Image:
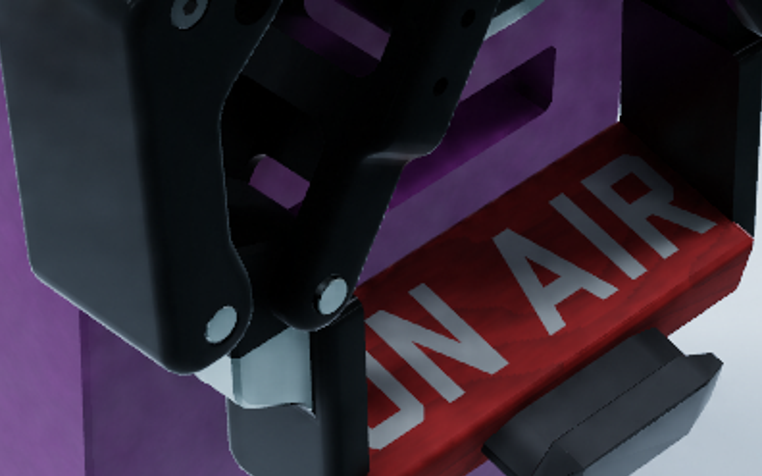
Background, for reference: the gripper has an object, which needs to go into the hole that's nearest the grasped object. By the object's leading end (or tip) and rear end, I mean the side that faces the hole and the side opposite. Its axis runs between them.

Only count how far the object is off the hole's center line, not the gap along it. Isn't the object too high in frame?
No

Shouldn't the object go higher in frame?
Yes

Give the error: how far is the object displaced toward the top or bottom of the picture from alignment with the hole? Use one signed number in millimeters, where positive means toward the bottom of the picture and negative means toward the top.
+2.9 mm

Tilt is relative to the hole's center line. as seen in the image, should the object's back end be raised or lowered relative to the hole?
it should be raised.

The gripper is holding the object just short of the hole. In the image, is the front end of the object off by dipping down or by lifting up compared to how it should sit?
up

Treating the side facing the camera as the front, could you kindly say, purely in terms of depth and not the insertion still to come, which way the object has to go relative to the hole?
Toward the back

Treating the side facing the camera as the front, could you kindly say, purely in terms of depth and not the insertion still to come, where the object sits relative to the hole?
In front of it

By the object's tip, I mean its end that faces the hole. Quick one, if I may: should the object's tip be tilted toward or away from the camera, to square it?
Away
